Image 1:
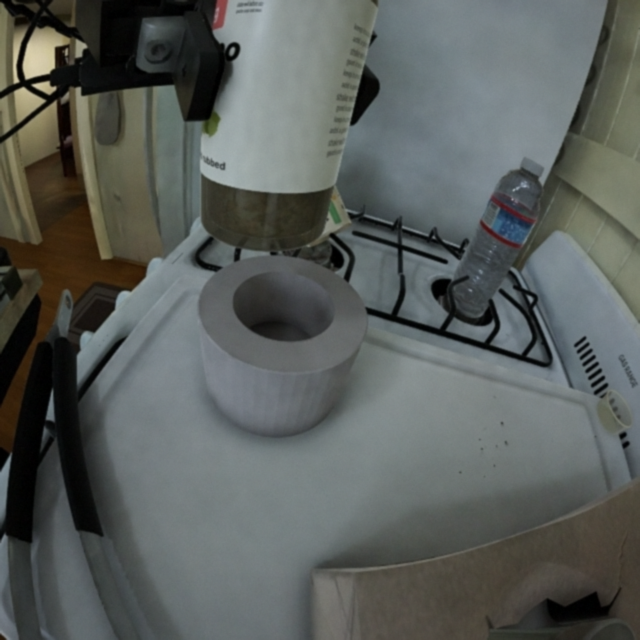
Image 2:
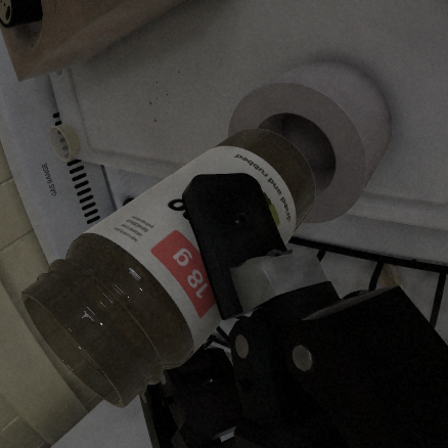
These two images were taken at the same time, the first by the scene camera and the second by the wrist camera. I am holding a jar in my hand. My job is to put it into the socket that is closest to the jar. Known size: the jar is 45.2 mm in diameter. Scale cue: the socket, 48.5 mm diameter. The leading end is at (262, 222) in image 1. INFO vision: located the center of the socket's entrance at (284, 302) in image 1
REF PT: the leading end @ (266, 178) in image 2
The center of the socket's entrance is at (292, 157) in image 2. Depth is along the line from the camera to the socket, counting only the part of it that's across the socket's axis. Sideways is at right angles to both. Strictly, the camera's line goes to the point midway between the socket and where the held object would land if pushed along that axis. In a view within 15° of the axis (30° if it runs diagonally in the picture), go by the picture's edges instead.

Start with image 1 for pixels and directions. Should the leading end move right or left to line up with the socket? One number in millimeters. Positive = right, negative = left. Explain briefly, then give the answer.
Leading end at (262, 222), socket at (284, 302)
Gap along the axis ≈ 44.2 mm
Pushed straight in, it lands at (254, 310)
Its miss has a component of 28.4 px left
Scale that way ≈ 2.18 px/mm
Offset = 28.4 / 2.18 = 13.0 mm
So: 13.0

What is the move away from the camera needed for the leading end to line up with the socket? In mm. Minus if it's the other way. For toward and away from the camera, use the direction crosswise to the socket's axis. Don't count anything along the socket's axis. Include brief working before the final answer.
Image 1: leading end at (262, 222), socket at (284, 302)
Image 2: leading end at (266, 178), socket at (292, 157)
Let g be the gap along the axis, d the offset away from image 1's camera, and s the offset to the right in image 1
s ≈ -13.1 mm
In image 1 it looks 27.6 mm out along the axis: 0.75 g + 0.66 d + 0.04 s = 27.6
In image 2 it looks -0.6 mm across the axis (down is positive): 0.87 d - 0.49 s = -0.6
Solving: g = 44.6 mm, d = -8.1 mm
So: 8.1
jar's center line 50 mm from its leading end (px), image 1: (282, 82)
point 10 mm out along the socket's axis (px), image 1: (287, 285)
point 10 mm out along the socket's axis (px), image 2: (283, 165)
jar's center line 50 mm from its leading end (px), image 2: (191, 247)
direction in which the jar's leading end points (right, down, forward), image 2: [0.53, -0.40, 0.75]
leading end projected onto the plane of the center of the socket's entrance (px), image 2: (309, 139)

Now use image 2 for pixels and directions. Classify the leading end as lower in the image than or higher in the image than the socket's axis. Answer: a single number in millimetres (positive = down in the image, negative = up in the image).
-0.7
